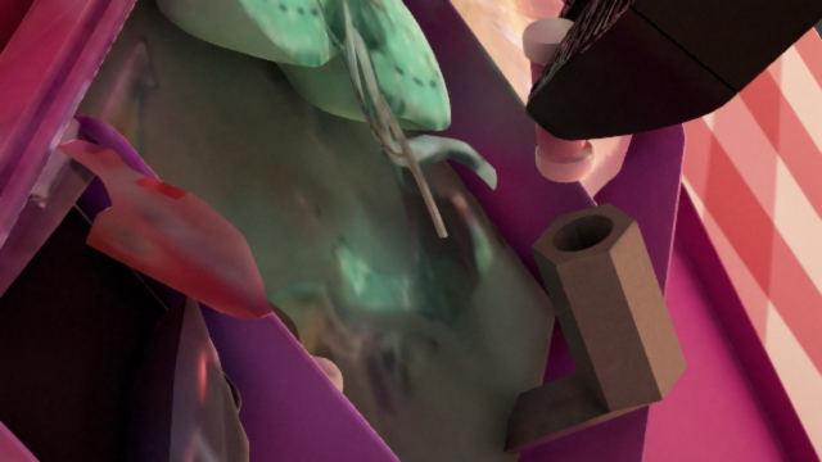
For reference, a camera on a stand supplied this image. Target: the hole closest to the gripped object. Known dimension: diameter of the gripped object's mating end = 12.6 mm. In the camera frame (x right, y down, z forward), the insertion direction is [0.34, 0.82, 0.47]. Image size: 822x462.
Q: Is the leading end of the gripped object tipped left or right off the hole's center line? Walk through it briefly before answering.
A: Leading end at (566, 168)
30 mm back along its center line: (560, 45)
If it were straight, that would be at (522, 48)
The difference has a component of 36.7 px right
At about 4.85 px/mm, that's 36.7 / 4.85 = 7.6 mm
Its rear end leans asin(7.6 / 30) = 15° that way, so its leading end points left
Final answer: Left

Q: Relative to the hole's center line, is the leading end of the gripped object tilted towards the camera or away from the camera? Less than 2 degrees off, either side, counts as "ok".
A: Away
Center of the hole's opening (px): (582, 233)
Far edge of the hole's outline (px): (577, 218)
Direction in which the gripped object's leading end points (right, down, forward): [0.08, 0.83, 0.55]
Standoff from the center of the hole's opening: 17.1 mm
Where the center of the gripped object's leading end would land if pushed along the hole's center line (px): (589, 233)
